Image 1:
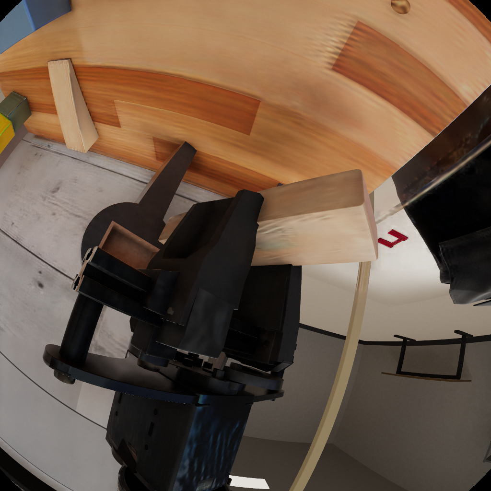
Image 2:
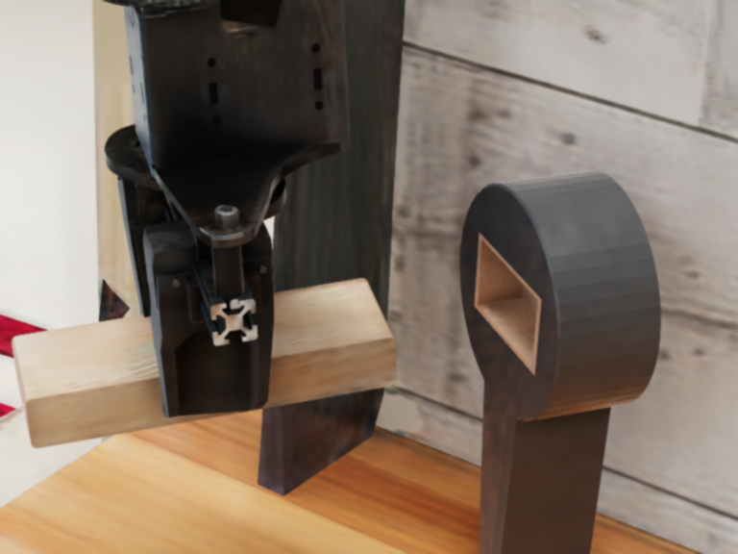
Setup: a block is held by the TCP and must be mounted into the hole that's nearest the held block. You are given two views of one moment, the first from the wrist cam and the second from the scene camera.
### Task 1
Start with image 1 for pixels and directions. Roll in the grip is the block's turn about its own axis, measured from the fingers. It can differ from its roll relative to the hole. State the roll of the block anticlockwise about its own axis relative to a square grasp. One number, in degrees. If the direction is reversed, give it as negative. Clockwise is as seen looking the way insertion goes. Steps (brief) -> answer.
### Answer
Across its leading end, its midline runs from (177, 256) to (188, 232)
Square in the fingers, that would run from (178, 256) to (187, 232)
So it's rolled about 2° clockwise
Answer: -2
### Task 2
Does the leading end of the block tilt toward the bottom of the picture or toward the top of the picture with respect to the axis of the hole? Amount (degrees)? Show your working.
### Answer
Leading end at (183, 244)
50 mm back along its center line: (262, 231)
If it were straight, that would be at (249, 234)
The difference has a component of 1.0 px toward the top of the picture
At about 2.72 px/mm, that's 1.0 / 2.72 = 0.4 mm
Its rear end leans asin(0.4 / 50) = 0° that way
Answer: 0 degrees
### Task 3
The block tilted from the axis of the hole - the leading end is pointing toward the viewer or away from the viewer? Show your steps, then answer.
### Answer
If it were straight, the block would be seen about 28° from end-on
It's seen about 37° from end-on
Its rear end leans 37 - 28 = 9° away from the viewer, so its leading end points toward the viewer
Answer: toward
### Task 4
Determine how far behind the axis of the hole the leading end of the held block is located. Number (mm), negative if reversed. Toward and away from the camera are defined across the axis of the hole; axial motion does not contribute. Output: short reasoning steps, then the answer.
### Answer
Image 1: leading end at (183, 244), hole at (130, 252)
Image 2: leading end at (382, 330), hole at (506, 302)
Let g be the gap along the axis, d the offset away from image 1's camera, and s the offset downward in image 1
s ≈ -0.1 mm
In image 1 it looks 28.1 mm out along the axis: 0.26 g + 0.97 d = 28.1
In image 2 it looks 31.6 mm out along the axis: 0.92 g + 0.39 d + 0.04 s = 31.6
Solving: g = 24.9 mm, d = 22.3 mm
Answer: 22.3
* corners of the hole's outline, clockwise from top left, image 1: (114, 223), (159, 251), (147, 279), (98, 253)
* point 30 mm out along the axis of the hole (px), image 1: (146, 249)
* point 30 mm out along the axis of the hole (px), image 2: (392, 320)
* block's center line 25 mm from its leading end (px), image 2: (285, 347)
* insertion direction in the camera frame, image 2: [0.93, -0.14, 0.34]
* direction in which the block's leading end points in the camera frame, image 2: [0.97, -0.17, 0.19]
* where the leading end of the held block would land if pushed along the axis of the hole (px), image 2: (473, 316)
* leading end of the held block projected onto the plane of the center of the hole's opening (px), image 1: (164, 246)
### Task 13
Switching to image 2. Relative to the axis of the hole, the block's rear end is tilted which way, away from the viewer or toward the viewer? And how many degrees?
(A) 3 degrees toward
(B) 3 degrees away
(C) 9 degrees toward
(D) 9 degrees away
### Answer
D
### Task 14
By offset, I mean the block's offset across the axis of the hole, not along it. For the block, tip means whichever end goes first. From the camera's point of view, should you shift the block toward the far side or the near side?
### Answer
The near side
